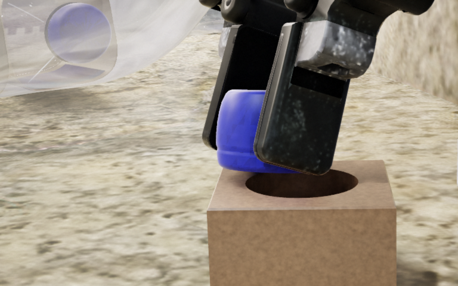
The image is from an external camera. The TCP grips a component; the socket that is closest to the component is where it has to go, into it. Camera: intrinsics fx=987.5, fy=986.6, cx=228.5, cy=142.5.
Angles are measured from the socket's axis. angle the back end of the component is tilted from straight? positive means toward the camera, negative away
-9.1°

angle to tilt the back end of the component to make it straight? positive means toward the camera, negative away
+9.1°

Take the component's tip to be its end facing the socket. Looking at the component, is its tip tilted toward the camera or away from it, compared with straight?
toward

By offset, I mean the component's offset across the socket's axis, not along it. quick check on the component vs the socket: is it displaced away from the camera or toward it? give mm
away from the camera, 2.6 mm

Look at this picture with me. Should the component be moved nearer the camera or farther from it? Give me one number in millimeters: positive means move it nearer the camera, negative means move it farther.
+2.6 mm

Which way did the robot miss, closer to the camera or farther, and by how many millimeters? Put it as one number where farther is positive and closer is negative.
+2.6 mm

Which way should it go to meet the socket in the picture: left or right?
Right

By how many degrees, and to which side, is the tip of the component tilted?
3.0° to the left
